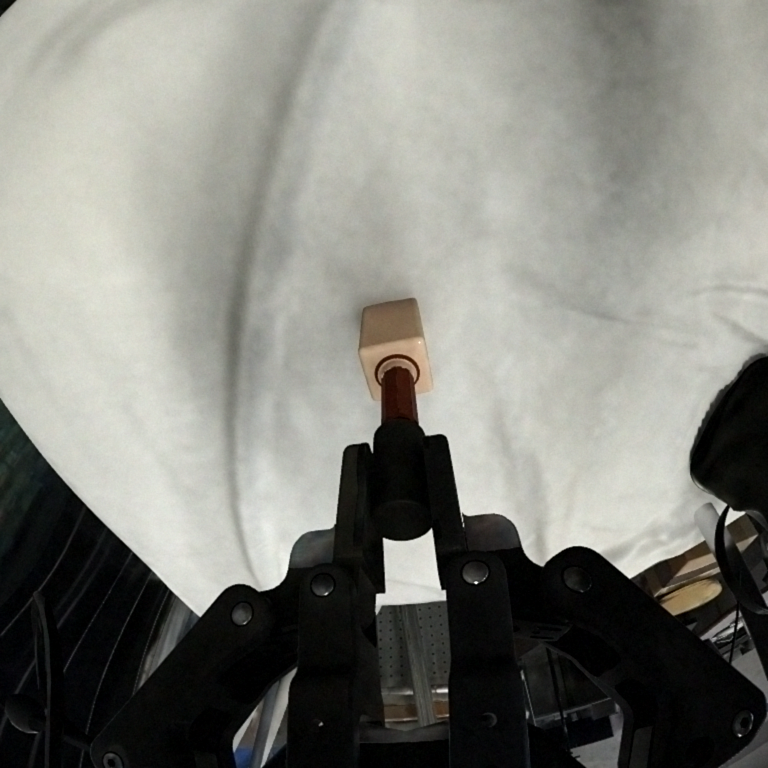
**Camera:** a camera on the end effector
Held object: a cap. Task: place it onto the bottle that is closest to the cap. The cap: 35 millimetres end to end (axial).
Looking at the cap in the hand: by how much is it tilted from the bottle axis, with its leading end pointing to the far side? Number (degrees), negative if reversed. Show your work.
Leading end at (399, 439)
30 mm back along its center line: (401, 509)
If it were straight, that would be at (403, 515)
The difference has a component of 5.9 px to the near side
At about 2.18 px/mm, that's 5.9 / 2.18 = 2.7 mm
Its rear end leans asin(2.7 / 30) = 5° that way, so its leading end points to the far side
Final answer: 5
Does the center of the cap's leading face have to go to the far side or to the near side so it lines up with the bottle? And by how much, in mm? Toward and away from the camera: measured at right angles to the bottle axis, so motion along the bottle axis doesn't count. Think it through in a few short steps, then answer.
Leading end at (399, 439), bottle at (400, 427)
Gap along the axis ≈ 6.4 mm
Pushed straight on, it lands at (398, 426)
Its miss has a component of 1.2 px to the near side
Scale that way ≈ 2.24 px/mm
Offset = 1.2 / 2.24 = 0.5 mm
Final answer: far side, 0.5 mm
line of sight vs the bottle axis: 42 degrees
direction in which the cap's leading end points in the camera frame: [0.01, -0.50, 0.87]
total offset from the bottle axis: 0.7 mm
